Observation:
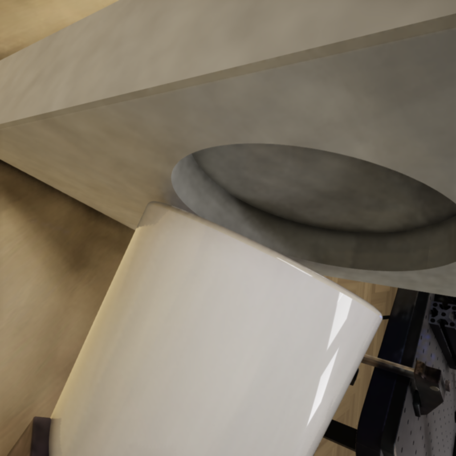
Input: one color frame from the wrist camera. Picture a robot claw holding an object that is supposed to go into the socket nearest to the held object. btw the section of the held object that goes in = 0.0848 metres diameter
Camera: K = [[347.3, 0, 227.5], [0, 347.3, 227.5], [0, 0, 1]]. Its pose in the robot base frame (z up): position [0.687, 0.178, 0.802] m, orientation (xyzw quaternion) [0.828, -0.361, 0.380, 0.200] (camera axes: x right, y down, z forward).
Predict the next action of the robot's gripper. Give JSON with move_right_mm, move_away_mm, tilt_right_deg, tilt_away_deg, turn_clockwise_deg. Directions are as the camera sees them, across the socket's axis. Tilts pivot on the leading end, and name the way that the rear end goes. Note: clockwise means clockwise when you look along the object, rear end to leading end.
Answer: {"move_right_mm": 11.2, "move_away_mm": -16.2, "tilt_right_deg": 11, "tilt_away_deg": -8, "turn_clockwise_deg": 0}
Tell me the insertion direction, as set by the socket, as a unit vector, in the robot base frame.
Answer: [0.95, 0.31, 0.00]
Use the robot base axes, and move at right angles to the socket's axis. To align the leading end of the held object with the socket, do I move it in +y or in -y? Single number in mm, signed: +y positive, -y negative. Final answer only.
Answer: 7.6
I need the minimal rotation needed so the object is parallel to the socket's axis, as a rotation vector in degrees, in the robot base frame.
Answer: [-4, 12, -1]
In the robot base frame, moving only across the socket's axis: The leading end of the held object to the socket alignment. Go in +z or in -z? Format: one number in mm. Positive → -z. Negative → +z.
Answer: -18.0
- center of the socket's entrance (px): x=305, y=224
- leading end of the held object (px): x=260, y=258
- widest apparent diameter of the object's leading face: 261 px
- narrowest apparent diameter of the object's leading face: 20 px
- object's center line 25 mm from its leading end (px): x=228, y=324
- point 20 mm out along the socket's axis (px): x=289, y=288
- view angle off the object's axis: 85.9°
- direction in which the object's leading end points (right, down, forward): [0.45, -0.89, 0.11]
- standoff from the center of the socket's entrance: 10.1 mm
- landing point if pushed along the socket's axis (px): x=268, y=231
